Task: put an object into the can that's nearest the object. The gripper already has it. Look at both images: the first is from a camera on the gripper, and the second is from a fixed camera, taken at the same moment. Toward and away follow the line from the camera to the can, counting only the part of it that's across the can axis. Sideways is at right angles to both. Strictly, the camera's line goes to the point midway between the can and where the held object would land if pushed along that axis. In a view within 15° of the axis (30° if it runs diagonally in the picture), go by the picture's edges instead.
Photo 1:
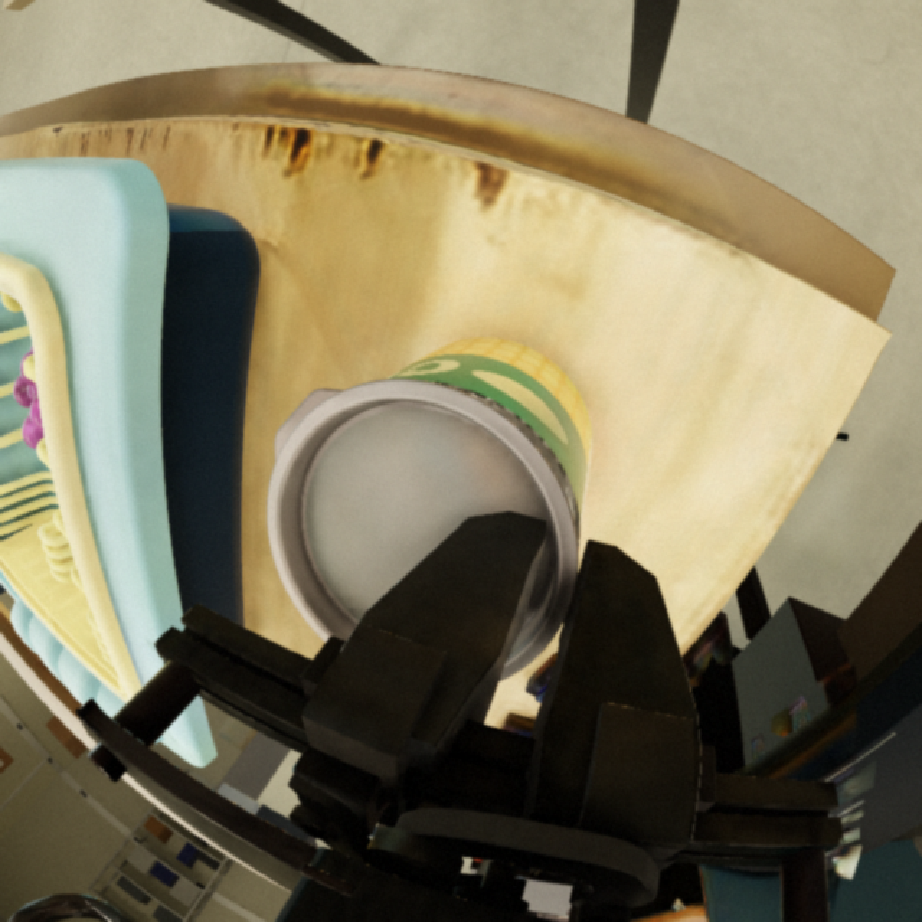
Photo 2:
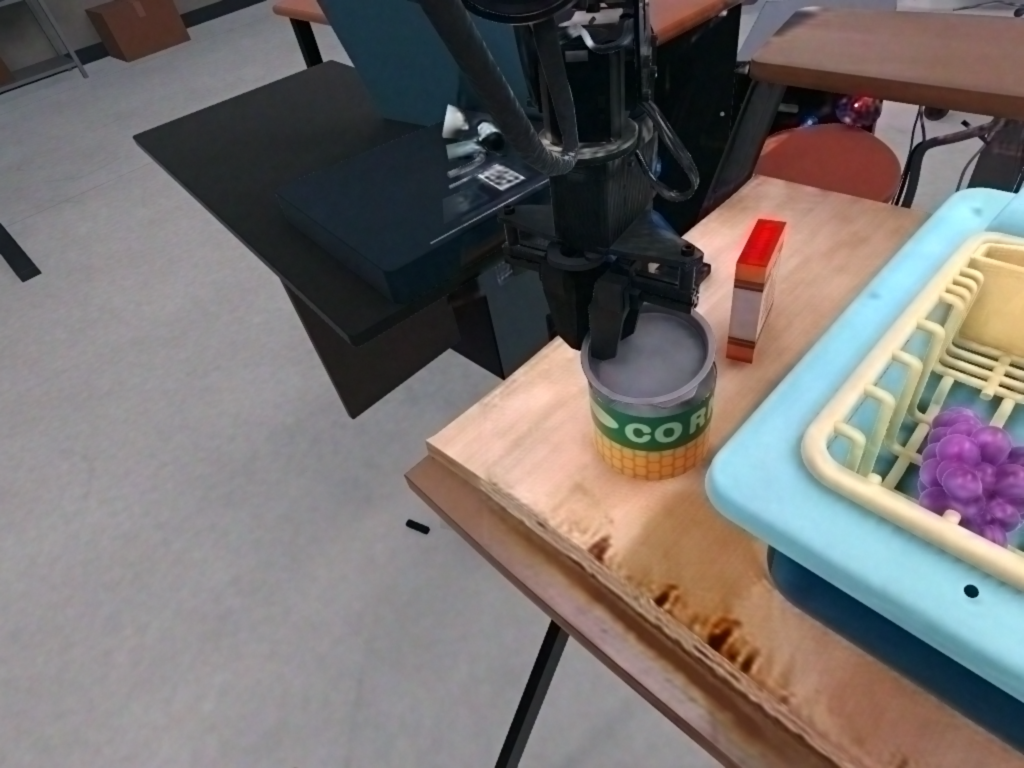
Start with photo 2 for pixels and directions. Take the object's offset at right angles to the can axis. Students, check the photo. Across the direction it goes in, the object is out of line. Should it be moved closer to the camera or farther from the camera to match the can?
Farther
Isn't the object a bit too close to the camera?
Yes
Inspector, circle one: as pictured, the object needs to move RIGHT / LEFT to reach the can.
Right
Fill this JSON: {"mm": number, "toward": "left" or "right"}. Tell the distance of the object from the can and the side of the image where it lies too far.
{"mm": 1.7, "toward": "left"}
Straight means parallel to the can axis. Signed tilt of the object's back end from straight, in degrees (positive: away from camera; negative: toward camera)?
-10°
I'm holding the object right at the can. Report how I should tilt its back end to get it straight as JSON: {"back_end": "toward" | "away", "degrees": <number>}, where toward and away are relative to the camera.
{"back_end": "away", "degrees": 10}
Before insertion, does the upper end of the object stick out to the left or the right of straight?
left
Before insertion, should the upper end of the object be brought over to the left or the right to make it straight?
right
